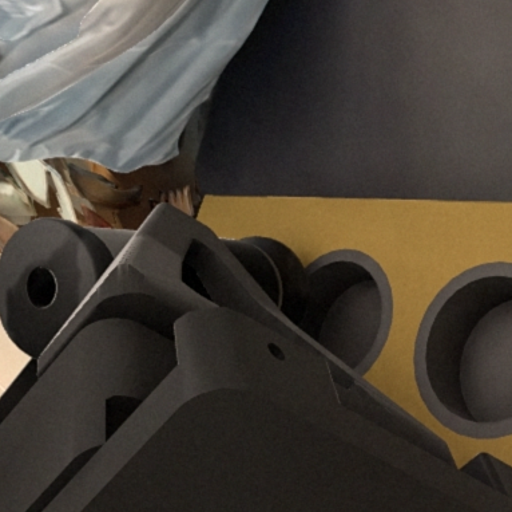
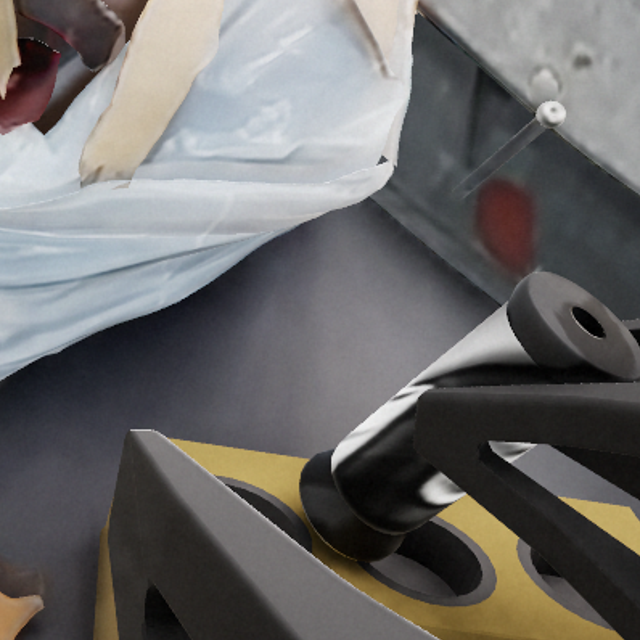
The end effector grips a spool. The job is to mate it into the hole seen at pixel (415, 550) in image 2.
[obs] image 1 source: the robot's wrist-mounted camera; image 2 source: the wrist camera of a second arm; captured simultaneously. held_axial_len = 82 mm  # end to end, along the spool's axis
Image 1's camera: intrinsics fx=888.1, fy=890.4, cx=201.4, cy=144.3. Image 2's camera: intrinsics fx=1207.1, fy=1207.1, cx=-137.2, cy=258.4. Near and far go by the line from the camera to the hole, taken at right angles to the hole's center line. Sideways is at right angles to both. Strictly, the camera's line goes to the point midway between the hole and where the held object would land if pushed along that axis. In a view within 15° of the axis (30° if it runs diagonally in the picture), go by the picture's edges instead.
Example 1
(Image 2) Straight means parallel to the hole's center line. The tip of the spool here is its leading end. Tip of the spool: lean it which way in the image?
Right

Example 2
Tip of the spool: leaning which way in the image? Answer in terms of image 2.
Left

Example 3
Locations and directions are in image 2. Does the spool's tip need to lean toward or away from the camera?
It needs to lean toward the camera.

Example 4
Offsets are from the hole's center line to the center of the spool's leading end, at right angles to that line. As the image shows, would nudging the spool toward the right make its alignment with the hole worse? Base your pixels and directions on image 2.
No

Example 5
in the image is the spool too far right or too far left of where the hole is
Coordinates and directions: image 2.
too far left
